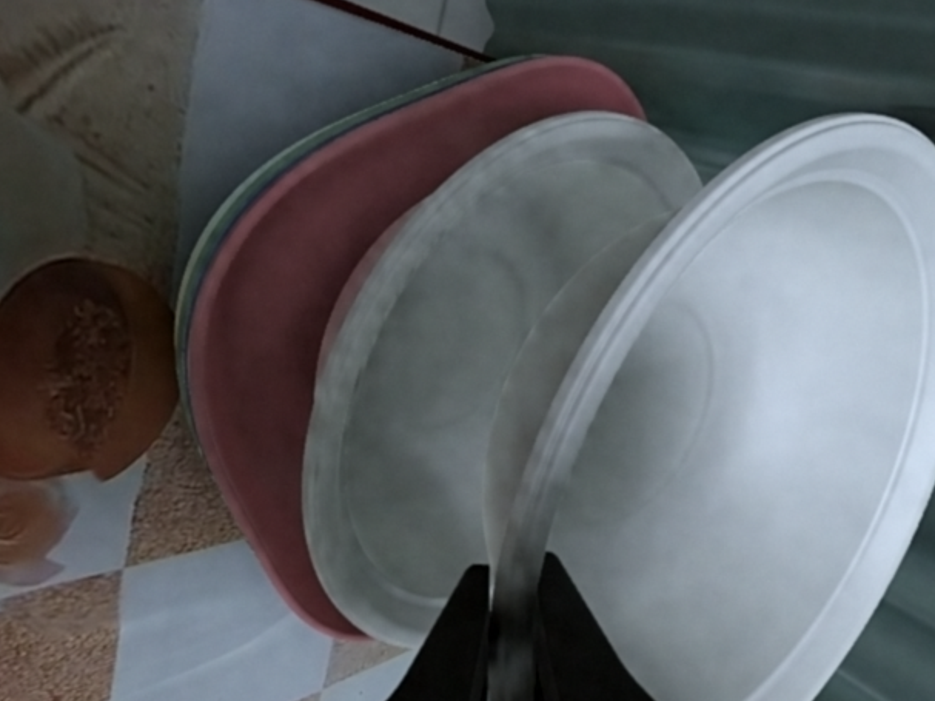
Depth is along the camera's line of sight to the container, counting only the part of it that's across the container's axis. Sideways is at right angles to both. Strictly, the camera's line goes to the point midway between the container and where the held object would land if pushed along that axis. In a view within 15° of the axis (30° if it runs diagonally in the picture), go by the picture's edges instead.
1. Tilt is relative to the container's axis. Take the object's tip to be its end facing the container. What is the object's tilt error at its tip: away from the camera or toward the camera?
The tip is off by 9° away from the camera.
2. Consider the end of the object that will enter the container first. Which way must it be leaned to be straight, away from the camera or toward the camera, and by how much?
Toward the camera, 9°
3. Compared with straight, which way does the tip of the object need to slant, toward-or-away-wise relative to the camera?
Toward the camera
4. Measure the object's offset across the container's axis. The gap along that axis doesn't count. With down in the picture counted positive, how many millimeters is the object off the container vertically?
-5.6 mm
